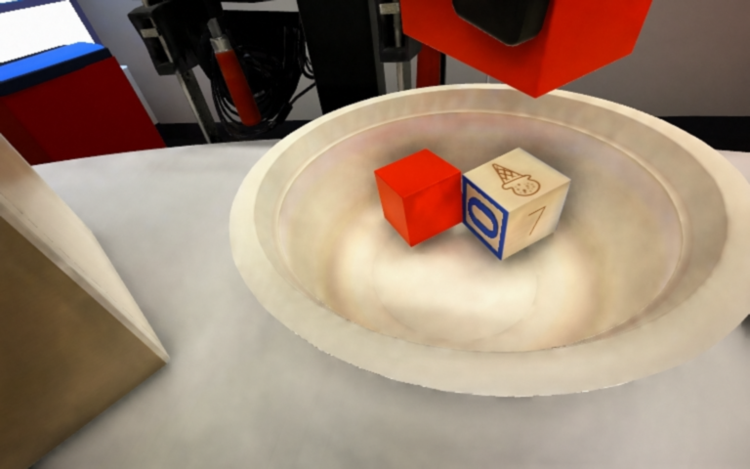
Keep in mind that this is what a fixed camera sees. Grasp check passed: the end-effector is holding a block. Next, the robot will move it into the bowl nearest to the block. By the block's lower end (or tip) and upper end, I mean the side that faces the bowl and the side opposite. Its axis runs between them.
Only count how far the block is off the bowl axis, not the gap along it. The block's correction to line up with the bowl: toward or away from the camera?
Toward
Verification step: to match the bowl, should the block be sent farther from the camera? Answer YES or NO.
NO
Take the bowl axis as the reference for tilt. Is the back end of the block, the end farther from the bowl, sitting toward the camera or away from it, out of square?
Toward the camera
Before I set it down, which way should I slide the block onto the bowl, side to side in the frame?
Left
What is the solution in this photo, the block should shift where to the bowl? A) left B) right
A
